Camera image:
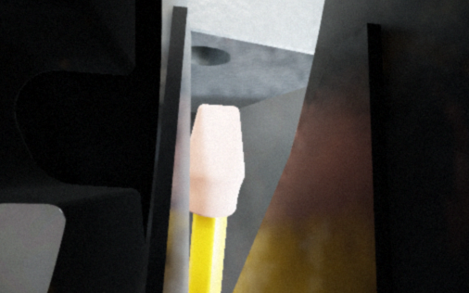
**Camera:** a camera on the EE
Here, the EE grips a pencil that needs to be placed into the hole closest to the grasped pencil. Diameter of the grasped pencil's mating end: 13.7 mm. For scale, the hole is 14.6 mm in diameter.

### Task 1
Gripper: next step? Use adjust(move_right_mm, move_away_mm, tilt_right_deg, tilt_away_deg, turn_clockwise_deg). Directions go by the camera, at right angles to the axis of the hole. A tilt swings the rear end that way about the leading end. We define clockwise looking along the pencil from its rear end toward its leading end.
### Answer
adjust(-4.6, 7.9, 1, -12, 0)
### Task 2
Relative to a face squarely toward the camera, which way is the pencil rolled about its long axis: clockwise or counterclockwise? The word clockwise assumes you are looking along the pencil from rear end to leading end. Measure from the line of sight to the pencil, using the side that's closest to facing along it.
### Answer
Clockwise
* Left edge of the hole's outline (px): (173, 54)
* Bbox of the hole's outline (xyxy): [173, 45, 231, 65]
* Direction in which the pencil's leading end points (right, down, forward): [0.08, -0.99, -0.08]
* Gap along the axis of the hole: 13.5 mm
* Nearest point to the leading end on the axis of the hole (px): (198, 109)
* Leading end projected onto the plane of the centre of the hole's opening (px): (222, 46)
